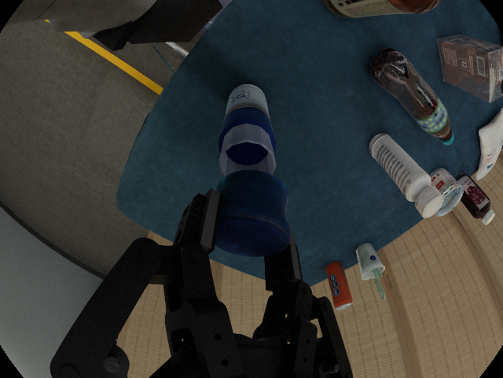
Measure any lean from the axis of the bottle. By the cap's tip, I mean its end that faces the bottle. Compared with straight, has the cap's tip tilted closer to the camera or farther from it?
Closer to the camera.
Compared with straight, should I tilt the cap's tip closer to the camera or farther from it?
Farther from the camera.
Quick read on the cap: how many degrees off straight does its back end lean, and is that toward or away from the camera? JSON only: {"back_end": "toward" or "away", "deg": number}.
{"back_end": "away", "deg": 8}
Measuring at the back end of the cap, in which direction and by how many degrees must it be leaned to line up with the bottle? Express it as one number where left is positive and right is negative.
-6°
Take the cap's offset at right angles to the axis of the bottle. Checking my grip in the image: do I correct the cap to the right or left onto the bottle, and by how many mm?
Left, 2.9 mm
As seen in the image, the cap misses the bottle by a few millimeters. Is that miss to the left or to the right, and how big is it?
To the right, 2.9 mm
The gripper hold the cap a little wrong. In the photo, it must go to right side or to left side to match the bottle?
Left side
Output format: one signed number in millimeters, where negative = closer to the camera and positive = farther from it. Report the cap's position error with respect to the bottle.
11.5
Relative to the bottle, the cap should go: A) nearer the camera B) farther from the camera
A
